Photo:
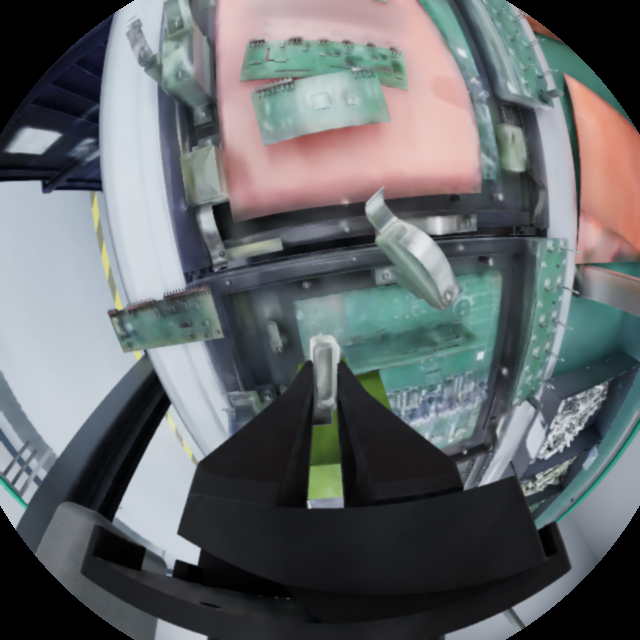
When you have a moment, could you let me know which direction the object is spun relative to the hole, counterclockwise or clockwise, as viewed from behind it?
Counterclockwise
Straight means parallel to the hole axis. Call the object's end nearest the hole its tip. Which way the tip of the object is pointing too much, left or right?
It points too much to the left.
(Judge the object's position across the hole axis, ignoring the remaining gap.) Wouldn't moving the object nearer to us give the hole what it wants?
No
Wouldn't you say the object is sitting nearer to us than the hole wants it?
Yes
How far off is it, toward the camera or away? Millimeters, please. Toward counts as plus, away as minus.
+9.8 mm
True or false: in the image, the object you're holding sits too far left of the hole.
False
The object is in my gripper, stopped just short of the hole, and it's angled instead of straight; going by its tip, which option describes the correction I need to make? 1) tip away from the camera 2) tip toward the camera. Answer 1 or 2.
1
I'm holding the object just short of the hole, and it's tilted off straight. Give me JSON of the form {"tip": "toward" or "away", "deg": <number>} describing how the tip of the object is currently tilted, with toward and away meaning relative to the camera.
{"tip": "toward", "deg": 3}
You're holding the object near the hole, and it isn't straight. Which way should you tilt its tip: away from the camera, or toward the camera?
away
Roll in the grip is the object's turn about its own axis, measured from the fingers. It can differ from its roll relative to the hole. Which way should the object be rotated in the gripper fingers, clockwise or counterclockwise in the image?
Clockwise
